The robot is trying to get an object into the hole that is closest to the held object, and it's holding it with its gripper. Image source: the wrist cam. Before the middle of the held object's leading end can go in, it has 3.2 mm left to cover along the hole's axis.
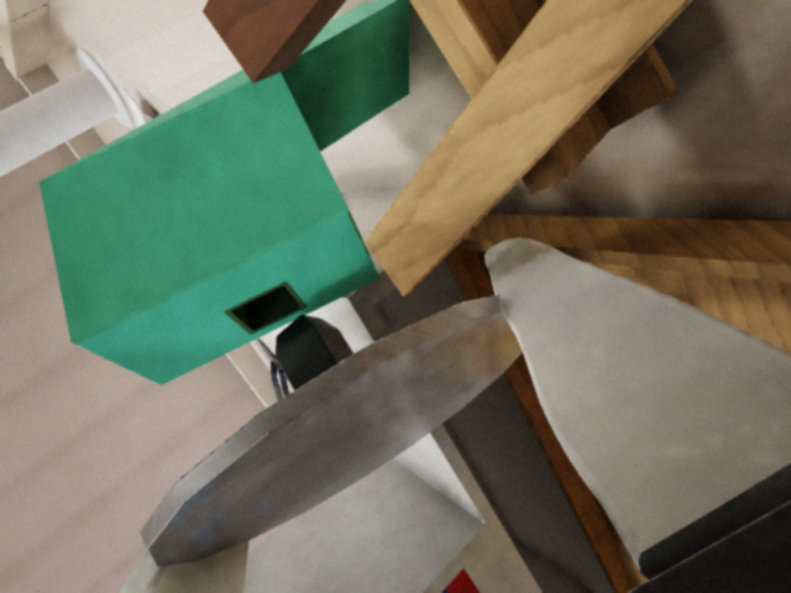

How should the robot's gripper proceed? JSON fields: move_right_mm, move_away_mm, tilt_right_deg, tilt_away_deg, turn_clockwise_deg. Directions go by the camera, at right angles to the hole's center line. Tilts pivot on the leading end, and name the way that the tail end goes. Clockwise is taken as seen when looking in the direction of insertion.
{"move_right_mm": -4.1, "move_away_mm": -5.0, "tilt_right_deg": -8, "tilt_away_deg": -3, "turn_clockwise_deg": 19}
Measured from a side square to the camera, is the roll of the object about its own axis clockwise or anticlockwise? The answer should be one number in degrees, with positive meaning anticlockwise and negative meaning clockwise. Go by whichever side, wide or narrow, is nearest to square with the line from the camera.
25
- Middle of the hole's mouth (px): (267, 309)
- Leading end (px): (298, 326)
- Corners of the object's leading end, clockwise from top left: (271, 337), (301, 311), (323, 316), (295, 340)
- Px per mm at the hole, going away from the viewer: 2.6
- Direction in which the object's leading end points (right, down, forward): [-0.53, -0.77, 0.35]
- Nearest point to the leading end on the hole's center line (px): (273, 323)
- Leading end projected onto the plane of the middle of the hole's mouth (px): (292, 313)
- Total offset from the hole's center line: 6.5 mm
